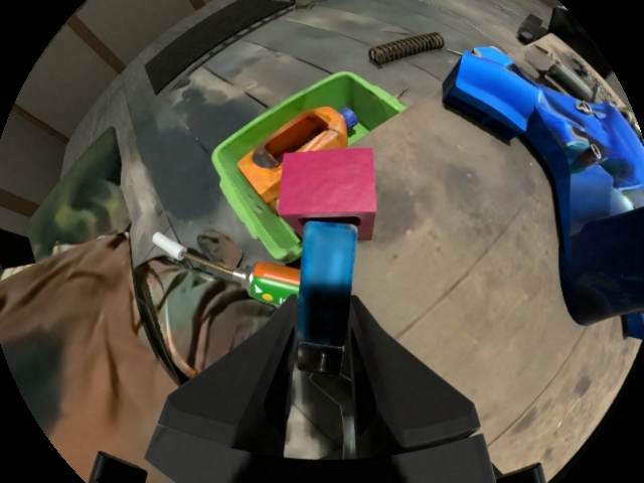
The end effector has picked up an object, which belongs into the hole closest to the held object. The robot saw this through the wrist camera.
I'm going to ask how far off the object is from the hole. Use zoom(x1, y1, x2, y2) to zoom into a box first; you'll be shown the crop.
zoom(200, 180, 450, 430)
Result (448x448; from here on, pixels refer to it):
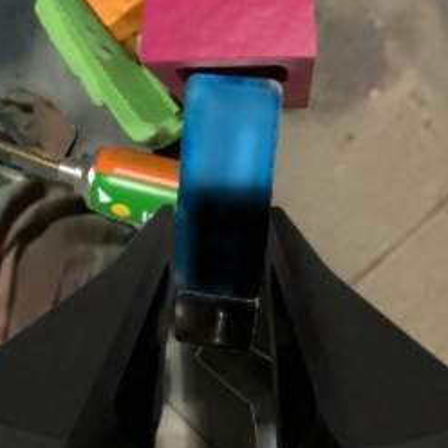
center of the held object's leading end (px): (236, 77)
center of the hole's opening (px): (232, 75)
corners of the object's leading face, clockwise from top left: (186, 72), (281, 79), (282, 82), (195, 75)
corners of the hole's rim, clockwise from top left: (171, 67), (288, 64), (288, 82), (186, 84)
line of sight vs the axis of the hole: 73.0°
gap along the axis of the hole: 1.6 mm
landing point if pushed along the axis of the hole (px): (236, 71)
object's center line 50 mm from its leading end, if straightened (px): (231, 271)
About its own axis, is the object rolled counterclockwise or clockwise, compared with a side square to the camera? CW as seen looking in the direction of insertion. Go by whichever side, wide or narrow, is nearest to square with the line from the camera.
counterclockwise
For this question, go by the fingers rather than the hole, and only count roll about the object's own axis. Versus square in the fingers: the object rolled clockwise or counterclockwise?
counterclockwise
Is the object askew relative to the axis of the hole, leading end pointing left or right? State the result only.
right
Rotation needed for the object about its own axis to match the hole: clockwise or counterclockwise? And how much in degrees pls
counterclockwise, 1.1°
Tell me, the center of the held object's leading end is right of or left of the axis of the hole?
right
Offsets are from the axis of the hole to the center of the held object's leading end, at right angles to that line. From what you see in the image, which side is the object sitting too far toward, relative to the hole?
The right
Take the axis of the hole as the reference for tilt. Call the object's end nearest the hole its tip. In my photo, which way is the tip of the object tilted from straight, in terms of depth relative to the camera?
Toward the camera
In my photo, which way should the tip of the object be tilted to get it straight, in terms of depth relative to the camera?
Away from the camera
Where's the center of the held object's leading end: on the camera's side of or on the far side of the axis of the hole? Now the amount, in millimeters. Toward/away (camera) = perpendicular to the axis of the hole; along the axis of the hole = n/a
camera's side, 3.7 mm
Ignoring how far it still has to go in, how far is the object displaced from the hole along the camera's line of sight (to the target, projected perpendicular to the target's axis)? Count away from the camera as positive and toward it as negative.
-3.7 mm
